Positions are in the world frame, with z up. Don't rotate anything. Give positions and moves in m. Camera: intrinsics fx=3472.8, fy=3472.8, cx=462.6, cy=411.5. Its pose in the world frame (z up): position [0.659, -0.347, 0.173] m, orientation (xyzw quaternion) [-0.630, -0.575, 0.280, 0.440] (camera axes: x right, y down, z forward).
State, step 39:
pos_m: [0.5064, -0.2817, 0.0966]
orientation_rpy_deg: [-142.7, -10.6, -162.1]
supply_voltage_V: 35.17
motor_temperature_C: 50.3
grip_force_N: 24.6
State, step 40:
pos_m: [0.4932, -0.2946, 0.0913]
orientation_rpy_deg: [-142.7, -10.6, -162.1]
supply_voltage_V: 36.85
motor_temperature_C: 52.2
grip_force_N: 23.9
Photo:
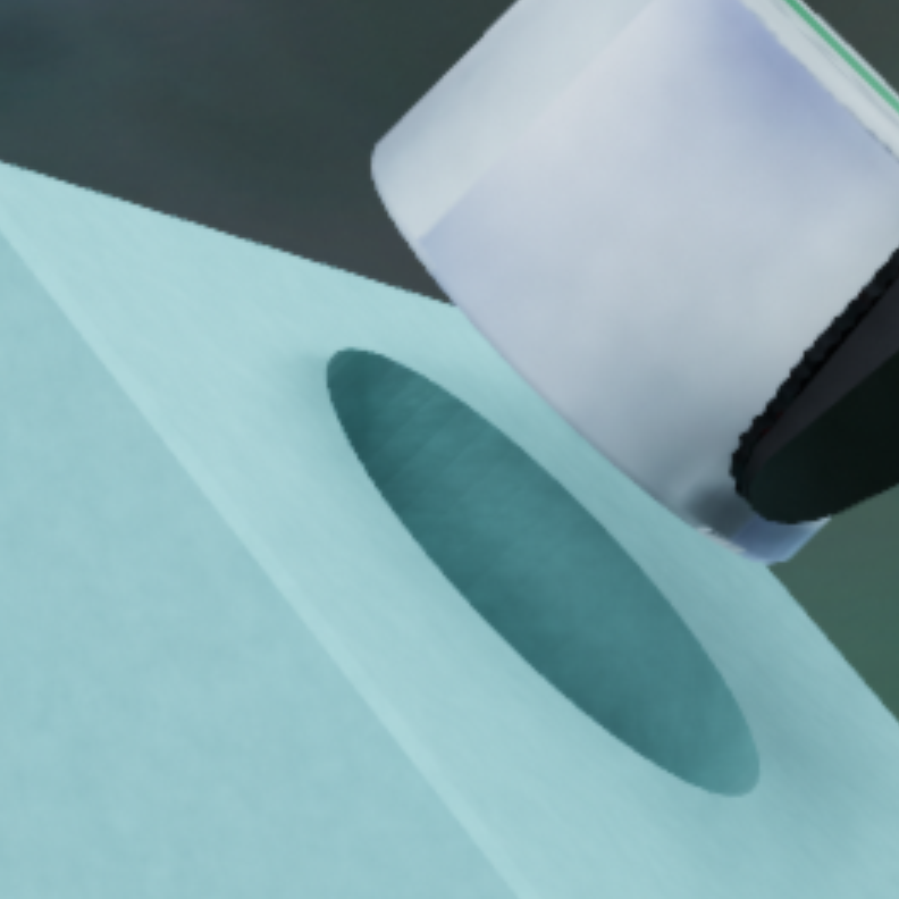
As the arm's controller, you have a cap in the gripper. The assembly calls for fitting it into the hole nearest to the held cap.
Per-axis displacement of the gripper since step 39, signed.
[-0.0132, -0.0129, -0.0053]
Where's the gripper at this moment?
[0.4932, -0.2946, 0.0913]
